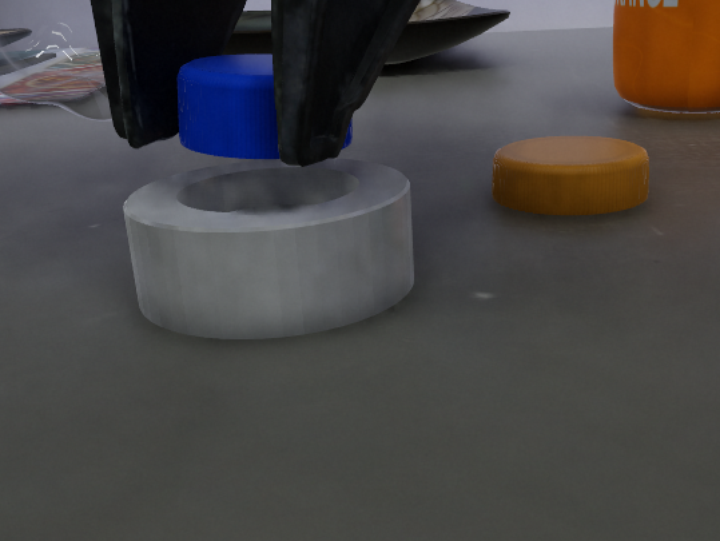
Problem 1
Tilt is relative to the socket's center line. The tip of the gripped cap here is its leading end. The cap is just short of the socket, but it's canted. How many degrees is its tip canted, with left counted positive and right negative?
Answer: +4.1°
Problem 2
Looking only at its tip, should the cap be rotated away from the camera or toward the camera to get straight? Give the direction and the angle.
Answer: Toward the camera, 1.8°
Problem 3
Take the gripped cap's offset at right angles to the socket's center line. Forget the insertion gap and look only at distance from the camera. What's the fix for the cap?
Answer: Move it away from the camera.
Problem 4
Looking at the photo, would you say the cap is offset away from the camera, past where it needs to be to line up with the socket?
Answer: No
